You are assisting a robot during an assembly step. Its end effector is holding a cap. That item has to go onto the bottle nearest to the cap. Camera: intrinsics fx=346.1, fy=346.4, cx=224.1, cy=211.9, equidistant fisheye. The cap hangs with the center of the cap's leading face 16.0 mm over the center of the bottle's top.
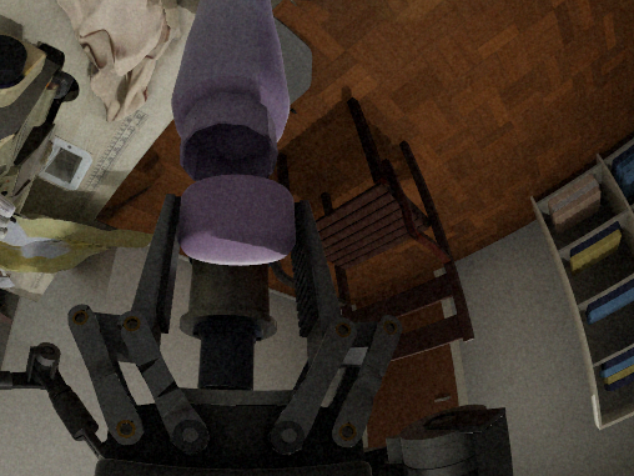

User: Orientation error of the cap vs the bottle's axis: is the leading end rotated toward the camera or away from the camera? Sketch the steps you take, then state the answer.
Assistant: If it were straight, the cap would be seen about 52° from end-on
It's seen about 65° from end-on
Its back end leans 65 - 52 = 13° away from the camera, so its leading end points toward the camera
=> Toward

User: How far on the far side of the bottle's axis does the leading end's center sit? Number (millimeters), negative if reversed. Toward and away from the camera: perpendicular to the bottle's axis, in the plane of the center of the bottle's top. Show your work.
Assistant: Leading end at (237, 200), bottle at (228, 159)
Gap along the axis ≈ 16.0 mm
Pushed straight on, it lands at (237, 176)
Its miss has a component of 17.0 px away from the camera
Scale that way ≈ 1.34 px/mm
Offset = 17.0 / 1.34 = 12.7 mm
=> 12.7

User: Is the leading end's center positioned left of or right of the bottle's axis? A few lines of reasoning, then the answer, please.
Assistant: Leading end at (237, 200), bottle at (228, 159)
Gap along the axis ≈ 16.0 mm
Pushed straight on, it lands at (237, 176)
Its miss has a component of 10.1 px right
Scale that way ≈ 1.95 px/mm
Offset = 10.1 / 1.95 = 5.2 mm
=> Right

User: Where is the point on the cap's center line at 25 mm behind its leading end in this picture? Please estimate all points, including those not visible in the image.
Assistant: (236, 248)

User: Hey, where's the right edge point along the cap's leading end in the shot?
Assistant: (292, 201)

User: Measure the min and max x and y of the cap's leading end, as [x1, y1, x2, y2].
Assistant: [181, 173, 293, 220]

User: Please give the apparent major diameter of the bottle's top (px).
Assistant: 98 px

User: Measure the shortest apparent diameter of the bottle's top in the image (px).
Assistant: 69 px

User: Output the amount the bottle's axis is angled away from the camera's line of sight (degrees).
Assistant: 45°

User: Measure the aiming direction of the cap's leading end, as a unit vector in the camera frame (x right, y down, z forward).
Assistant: [0.03, -0.92, 0.38]

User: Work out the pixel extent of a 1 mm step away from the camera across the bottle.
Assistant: 1.4
